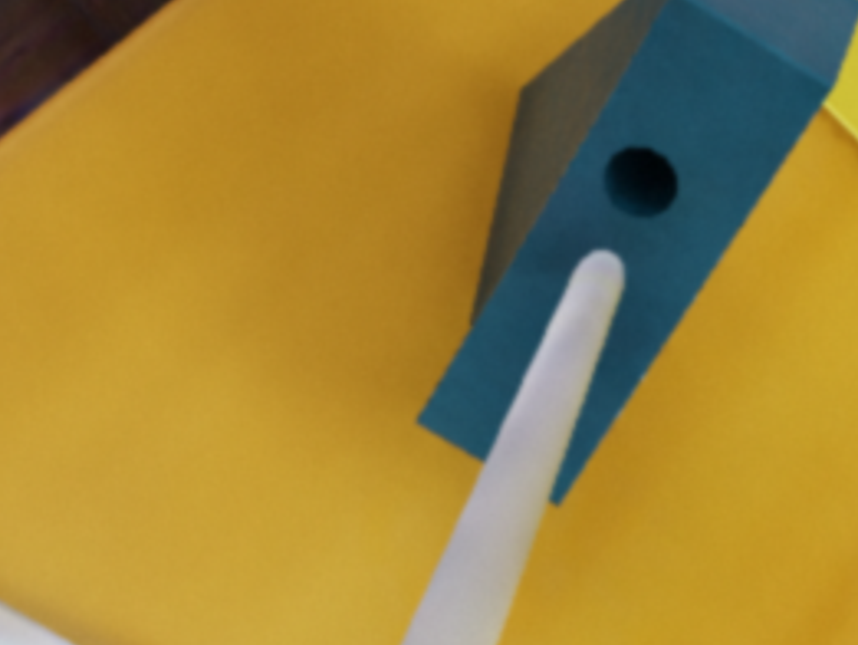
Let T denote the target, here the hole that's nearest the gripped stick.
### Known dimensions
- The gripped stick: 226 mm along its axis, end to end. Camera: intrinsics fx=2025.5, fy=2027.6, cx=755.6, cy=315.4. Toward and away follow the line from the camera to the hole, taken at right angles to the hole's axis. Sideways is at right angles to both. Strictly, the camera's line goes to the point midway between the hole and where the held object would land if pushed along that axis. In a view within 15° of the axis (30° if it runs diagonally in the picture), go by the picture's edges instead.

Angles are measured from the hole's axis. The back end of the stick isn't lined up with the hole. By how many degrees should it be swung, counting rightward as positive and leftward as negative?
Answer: -3°
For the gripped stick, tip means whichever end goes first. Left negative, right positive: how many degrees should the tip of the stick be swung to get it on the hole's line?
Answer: 3°
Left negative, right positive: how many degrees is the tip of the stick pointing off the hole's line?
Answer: -3°
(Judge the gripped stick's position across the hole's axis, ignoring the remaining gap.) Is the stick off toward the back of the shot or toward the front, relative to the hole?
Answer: Toward the back
